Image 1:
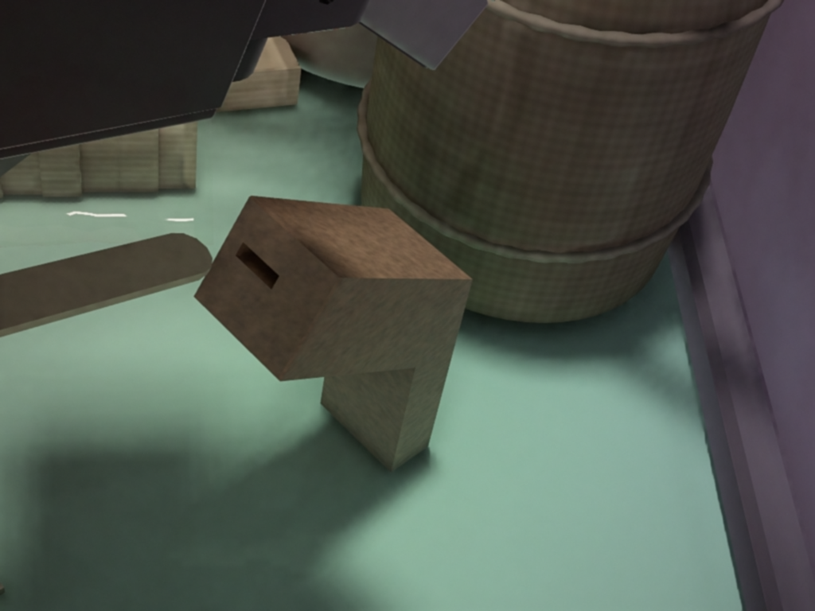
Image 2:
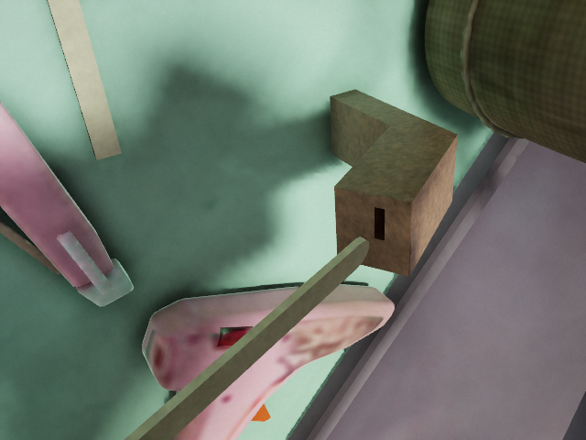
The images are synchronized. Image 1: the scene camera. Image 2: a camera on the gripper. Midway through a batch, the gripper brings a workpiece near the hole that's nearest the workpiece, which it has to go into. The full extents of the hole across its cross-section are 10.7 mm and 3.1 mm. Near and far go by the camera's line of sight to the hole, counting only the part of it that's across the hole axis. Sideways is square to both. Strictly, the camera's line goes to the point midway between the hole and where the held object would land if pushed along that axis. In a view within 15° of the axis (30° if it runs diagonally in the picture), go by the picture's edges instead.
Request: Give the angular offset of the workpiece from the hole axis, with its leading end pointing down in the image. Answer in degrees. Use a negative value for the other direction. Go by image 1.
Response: -12
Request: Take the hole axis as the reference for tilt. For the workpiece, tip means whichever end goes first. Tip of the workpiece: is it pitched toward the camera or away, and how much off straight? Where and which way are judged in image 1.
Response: Toward, 5°
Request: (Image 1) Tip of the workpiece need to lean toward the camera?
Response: No
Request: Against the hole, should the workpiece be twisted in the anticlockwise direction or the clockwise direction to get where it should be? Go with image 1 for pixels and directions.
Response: anticlockwise
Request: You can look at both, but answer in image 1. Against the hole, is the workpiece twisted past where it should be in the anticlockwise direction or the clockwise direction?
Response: clockwise
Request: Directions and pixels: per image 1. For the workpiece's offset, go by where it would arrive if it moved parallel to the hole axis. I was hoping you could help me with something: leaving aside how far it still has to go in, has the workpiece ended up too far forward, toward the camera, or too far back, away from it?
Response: back
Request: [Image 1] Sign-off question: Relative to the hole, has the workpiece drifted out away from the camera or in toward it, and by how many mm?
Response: Out away from the camera, 1 mm
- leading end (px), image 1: [204, 251]
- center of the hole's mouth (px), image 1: [257, 265]
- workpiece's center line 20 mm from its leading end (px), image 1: [117, 274]
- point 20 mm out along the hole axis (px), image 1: [183, 263]
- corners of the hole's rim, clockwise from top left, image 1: [242, 241], [279, 275], [271, 289], [235, 255]
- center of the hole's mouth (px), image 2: [379, 224]
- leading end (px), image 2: [366, 245]
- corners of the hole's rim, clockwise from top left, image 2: [374, 207], [384, 209], [384, 240], [374, 238]
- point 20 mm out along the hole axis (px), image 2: [351, 262]
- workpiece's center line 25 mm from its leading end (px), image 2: [306, 298]
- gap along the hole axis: 14 mm
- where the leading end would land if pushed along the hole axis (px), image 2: [384, 219]
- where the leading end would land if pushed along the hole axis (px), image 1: [254, 253]
